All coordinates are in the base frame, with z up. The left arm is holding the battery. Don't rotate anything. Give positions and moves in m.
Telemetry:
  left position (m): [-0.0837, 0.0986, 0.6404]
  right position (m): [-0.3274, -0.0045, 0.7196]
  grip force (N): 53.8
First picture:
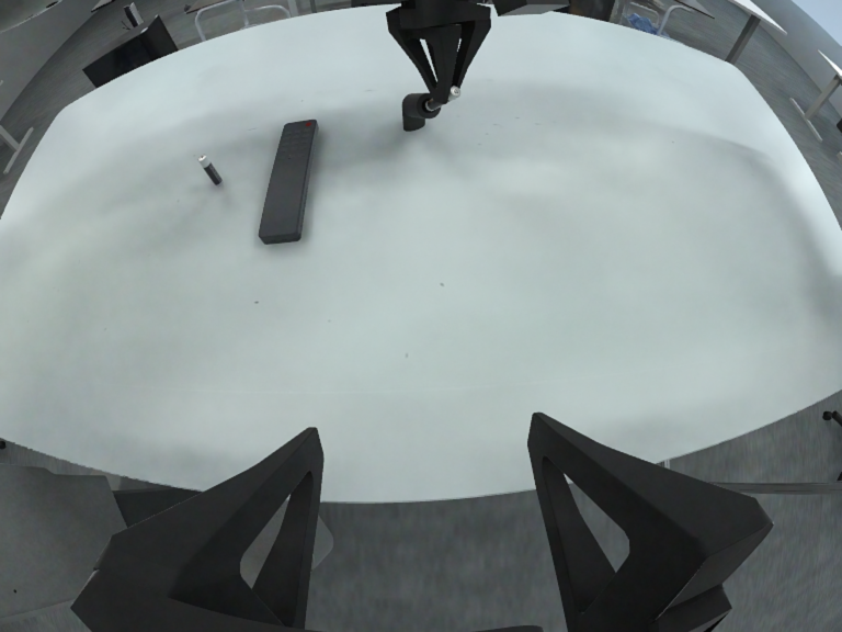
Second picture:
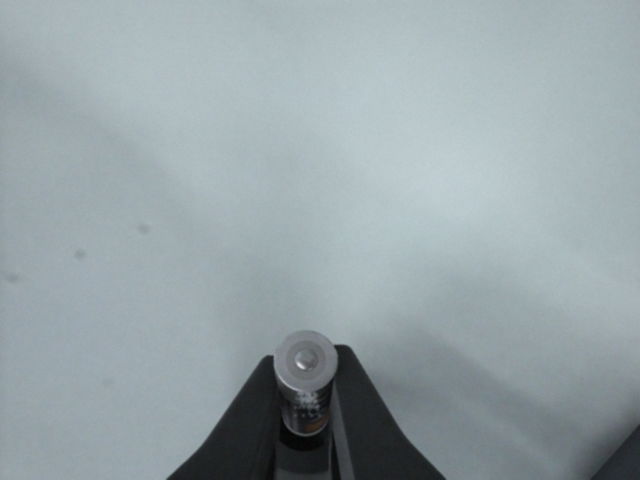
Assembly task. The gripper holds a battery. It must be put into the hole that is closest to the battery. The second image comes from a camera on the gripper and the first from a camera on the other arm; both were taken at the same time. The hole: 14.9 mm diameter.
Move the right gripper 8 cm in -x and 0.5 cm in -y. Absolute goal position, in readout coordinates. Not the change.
[-0.4074, -0.0095, 0.7196]
